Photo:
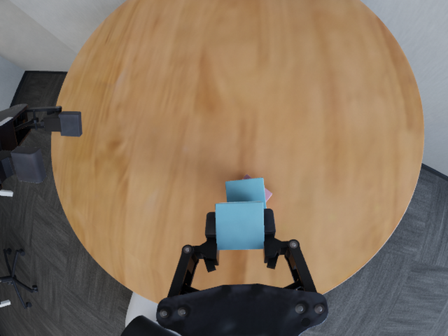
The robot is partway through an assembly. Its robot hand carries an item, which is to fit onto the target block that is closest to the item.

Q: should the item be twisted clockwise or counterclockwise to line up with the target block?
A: counterclockwise

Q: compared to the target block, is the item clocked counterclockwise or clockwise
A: clockwise

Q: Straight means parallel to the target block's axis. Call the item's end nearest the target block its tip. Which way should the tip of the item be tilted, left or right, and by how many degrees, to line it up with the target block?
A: Right, 3.9 degrees

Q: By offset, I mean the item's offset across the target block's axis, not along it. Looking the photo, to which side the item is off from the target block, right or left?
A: Left

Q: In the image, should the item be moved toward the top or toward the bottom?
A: Top

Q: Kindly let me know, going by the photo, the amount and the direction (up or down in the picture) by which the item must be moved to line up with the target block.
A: Up, 17.3 mm
